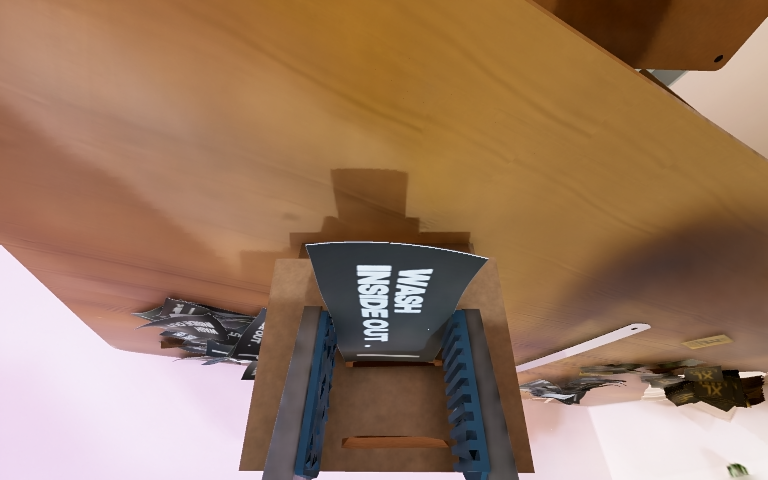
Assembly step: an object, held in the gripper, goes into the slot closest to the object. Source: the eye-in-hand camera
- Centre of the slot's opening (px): (393, 361)
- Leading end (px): (388, 361)
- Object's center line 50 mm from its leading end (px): (391, 316)
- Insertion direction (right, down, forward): [0.03, 0.44, 0.90]
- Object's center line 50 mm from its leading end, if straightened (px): (387, 351)
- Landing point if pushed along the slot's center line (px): (388, 361)
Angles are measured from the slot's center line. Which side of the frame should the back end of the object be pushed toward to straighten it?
Left
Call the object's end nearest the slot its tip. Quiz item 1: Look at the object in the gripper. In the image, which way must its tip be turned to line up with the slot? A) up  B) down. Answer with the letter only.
A
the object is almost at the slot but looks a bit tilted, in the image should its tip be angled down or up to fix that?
its tip should be angled up.
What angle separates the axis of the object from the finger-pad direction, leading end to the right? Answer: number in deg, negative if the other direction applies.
-0.1
